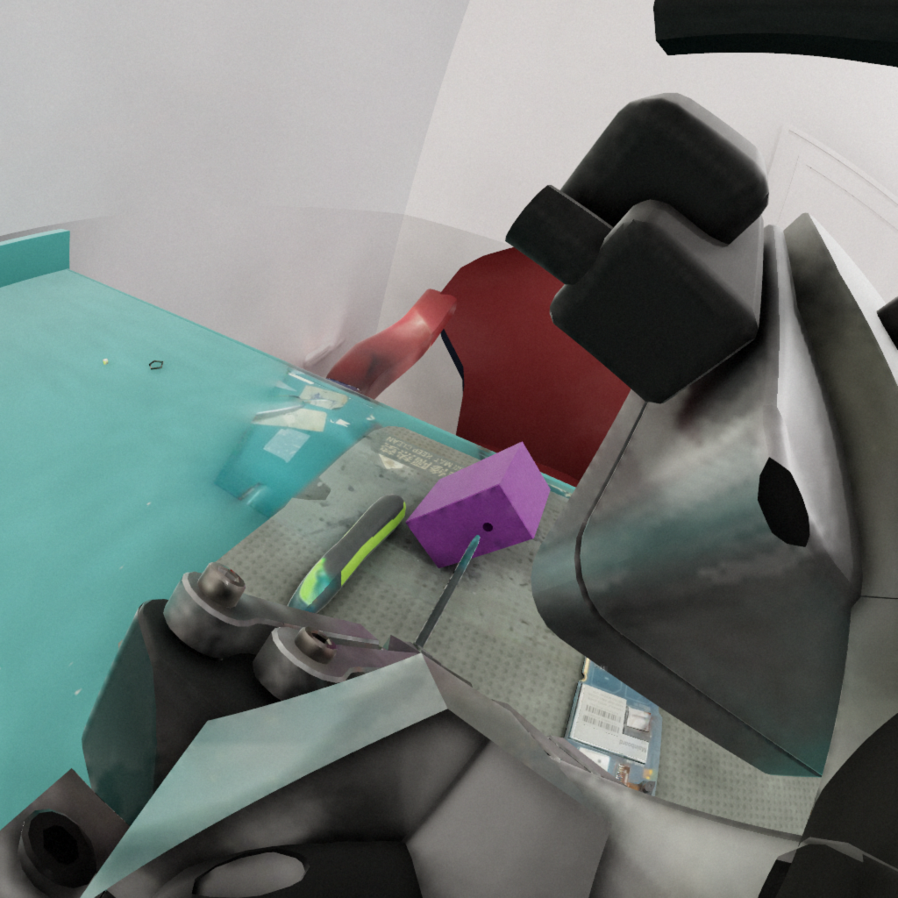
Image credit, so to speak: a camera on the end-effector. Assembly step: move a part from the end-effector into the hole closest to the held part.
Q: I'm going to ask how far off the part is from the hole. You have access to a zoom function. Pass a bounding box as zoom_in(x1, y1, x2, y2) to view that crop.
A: zoom_in(420, 490, 520, 590)
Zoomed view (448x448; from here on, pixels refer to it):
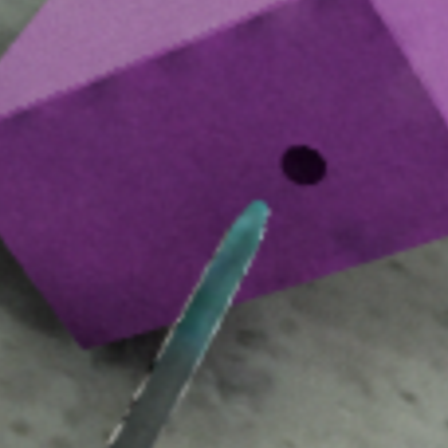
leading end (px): (259, 207)
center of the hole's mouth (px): (303, 165)
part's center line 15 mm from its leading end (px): (202, 315)
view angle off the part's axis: 51°
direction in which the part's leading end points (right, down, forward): [0.40, -0.55, 0.73]
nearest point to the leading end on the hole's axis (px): (284, 202)
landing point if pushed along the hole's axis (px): (278, 171)
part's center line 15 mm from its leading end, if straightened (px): (210, 298)
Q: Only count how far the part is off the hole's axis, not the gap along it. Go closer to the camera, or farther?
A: Closer.
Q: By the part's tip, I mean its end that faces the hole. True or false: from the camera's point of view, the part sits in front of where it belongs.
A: False
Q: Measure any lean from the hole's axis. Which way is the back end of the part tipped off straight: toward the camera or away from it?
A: The back end is tipped away from the camera.
